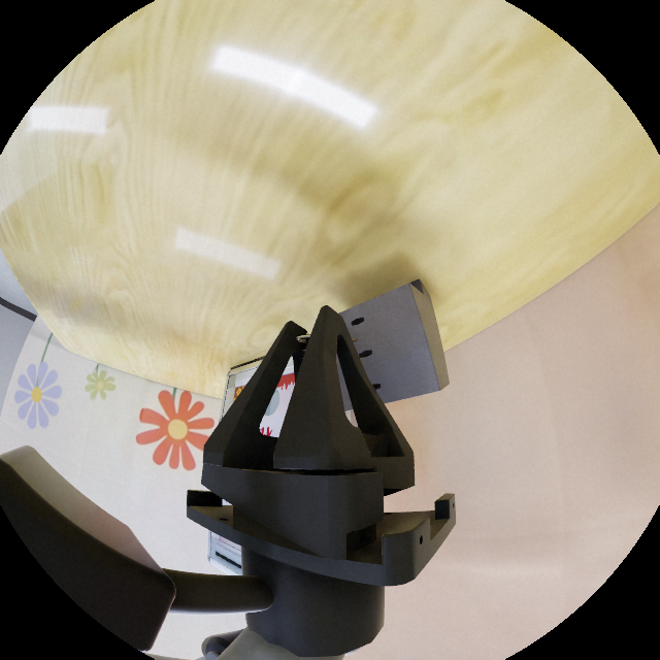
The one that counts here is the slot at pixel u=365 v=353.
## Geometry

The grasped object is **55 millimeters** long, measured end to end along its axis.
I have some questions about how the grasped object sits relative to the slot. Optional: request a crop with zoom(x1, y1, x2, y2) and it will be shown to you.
zoom(300, 270, 410, 380)
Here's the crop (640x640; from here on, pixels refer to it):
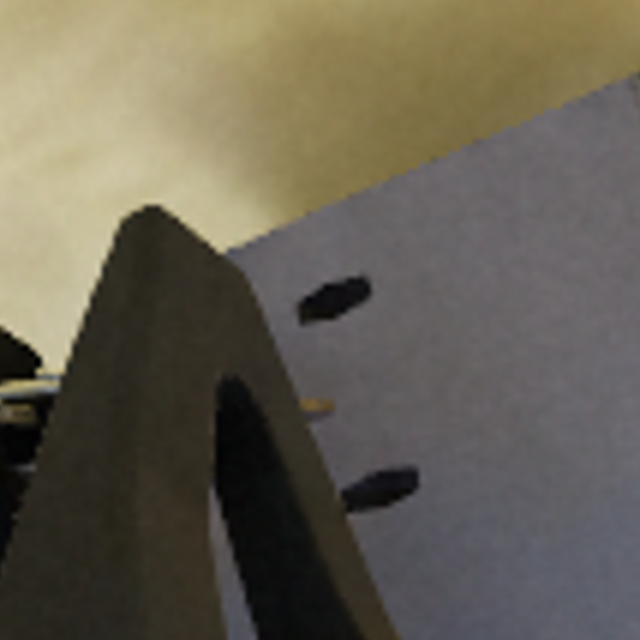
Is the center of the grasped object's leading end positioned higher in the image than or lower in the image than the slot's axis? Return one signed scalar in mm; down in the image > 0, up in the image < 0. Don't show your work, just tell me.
-8.3
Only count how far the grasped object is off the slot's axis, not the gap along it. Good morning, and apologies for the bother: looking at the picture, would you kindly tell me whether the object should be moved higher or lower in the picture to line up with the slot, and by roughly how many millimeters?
Lower, by 8.3 mm
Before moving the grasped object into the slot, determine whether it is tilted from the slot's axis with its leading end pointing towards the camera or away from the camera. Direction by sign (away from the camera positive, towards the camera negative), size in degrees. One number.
0.6
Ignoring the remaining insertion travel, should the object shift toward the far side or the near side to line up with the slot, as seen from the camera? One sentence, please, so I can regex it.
It should shift toward the near side.
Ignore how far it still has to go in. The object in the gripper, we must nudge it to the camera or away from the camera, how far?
To the camera, 3.0 mm.
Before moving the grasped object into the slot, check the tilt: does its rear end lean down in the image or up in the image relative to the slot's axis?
Down
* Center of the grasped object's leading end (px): (327, 410)
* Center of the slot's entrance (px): (380, 489)
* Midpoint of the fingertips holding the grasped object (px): (80, 283)
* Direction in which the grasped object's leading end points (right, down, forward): [0.57, 0.03, 0.82]
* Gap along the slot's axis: 7.6 mm
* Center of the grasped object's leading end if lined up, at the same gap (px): (347, 489)
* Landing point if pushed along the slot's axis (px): (360, 414)
